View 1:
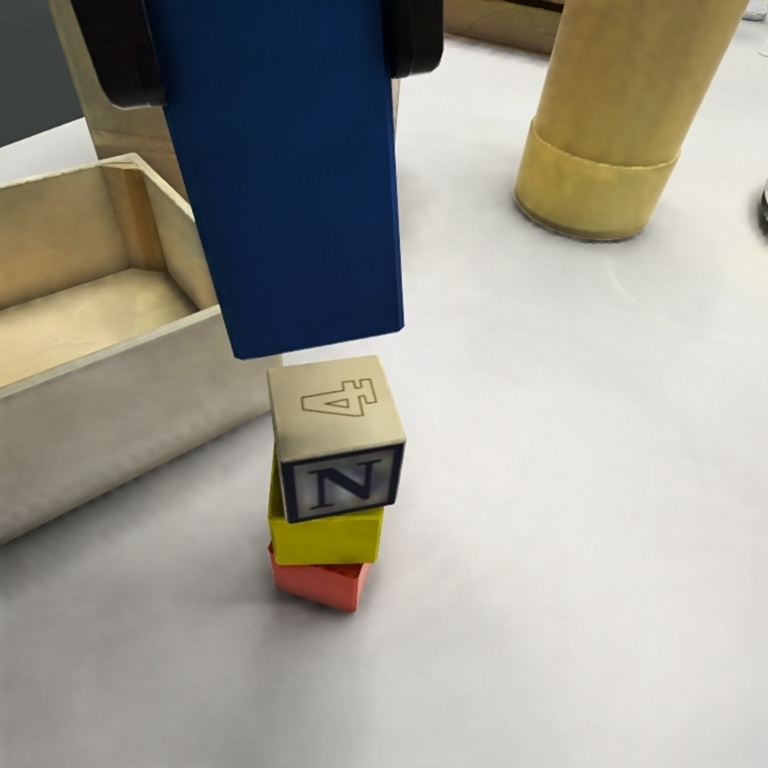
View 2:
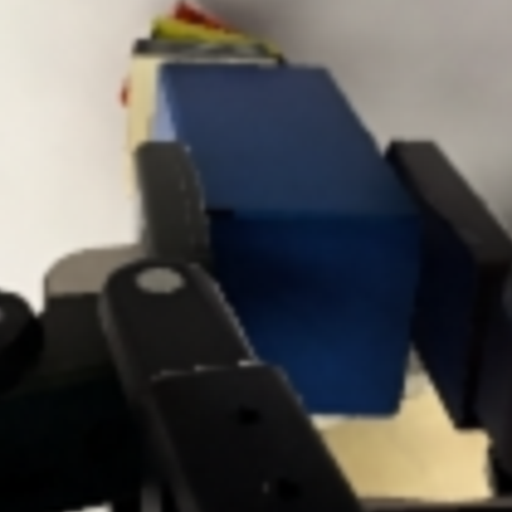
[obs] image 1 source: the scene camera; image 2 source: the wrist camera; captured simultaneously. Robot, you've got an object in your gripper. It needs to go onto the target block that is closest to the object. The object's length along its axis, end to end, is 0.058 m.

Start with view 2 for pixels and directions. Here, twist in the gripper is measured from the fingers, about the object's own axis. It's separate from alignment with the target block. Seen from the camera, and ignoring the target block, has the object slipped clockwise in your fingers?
Yes
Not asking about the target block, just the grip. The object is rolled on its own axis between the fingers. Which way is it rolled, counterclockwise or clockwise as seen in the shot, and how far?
Clockwise, 3°
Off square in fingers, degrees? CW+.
+3°
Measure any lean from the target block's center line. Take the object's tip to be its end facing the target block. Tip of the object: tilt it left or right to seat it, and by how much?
Right by 5°
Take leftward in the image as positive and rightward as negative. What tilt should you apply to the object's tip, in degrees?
-5°
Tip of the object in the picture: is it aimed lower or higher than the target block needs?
higher
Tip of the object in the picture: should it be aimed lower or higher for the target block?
lower
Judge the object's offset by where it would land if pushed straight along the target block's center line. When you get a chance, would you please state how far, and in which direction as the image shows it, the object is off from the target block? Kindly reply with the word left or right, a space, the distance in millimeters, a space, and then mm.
right 4.7 mm
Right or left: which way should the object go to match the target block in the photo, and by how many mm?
Left, 4.7 mm
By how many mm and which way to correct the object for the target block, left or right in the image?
4.7 mm left
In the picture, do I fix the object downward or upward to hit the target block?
Fix it downward in the picture.
